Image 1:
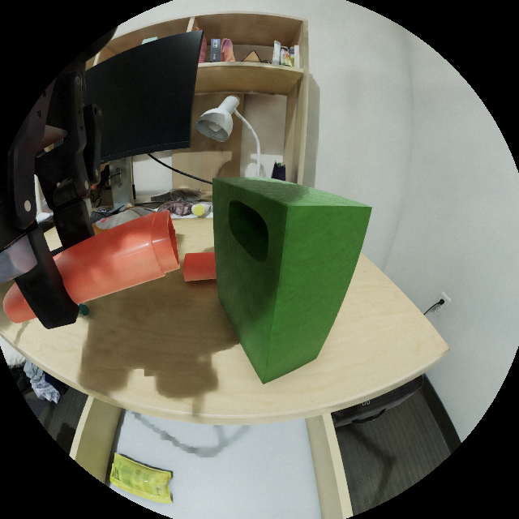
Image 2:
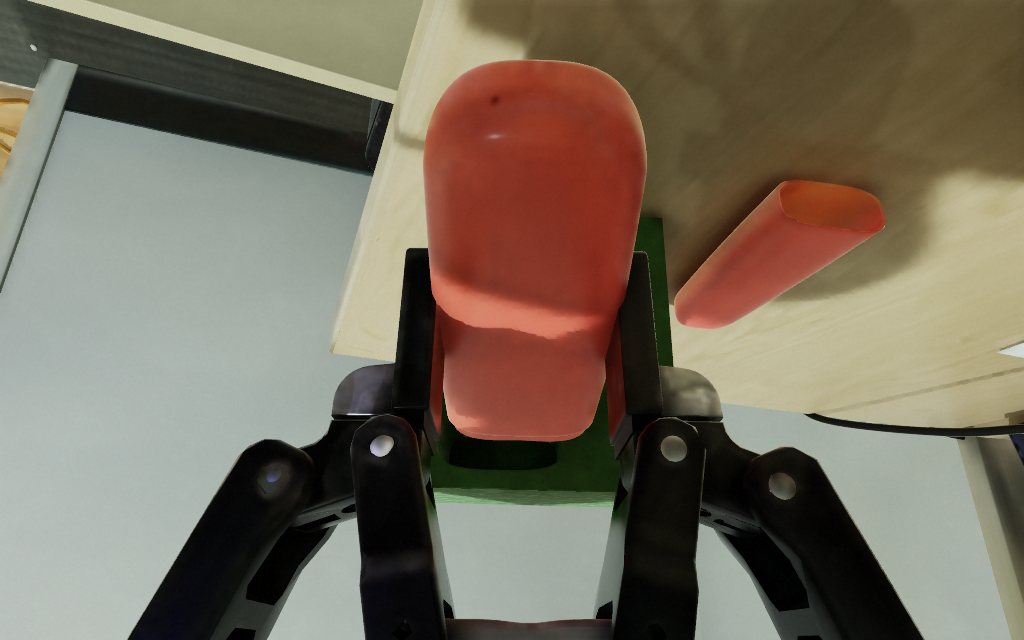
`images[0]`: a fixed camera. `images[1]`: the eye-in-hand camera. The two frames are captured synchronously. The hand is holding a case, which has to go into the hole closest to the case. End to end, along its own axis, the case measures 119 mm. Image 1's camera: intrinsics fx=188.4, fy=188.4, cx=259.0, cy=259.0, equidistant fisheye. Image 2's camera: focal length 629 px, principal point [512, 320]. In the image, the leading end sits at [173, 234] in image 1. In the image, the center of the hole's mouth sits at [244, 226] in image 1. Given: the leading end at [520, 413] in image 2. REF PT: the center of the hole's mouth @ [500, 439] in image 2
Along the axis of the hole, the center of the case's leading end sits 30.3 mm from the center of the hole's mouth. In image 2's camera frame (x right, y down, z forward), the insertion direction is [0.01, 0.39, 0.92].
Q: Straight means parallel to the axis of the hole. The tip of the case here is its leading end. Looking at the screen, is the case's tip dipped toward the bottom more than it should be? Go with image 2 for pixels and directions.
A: Yes

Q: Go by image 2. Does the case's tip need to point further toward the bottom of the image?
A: No

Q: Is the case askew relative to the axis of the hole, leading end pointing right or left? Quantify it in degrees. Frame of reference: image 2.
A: 1° left

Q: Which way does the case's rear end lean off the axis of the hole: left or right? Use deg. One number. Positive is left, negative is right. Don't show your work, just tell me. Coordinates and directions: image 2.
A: -1

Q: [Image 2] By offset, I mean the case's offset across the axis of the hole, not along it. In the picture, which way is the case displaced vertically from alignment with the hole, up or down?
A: Up

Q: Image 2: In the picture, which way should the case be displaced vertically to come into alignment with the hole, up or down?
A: Down

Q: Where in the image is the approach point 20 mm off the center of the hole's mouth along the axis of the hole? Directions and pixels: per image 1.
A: [198, 232]

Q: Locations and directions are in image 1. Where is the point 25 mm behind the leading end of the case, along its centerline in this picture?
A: [122, 252]

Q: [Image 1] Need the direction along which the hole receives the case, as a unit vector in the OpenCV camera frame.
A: [0.89, -0.17, 0.41]

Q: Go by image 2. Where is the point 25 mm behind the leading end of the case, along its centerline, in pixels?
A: [522, 375]

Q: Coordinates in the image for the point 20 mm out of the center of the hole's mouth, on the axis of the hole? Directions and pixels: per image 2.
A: [498, 426]

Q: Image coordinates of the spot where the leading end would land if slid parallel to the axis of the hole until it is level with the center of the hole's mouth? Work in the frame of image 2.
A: [520, 435]

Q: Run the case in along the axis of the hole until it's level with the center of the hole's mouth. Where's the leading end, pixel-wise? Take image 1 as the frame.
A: [238, 225]

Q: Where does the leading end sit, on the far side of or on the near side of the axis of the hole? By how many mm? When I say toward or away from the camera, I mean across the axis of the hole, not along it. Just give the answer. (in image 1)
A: 7.1 mm to the far side

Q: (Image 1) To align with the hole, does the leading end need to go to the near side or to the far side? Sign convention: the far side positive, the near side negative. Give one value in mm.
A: -7.1
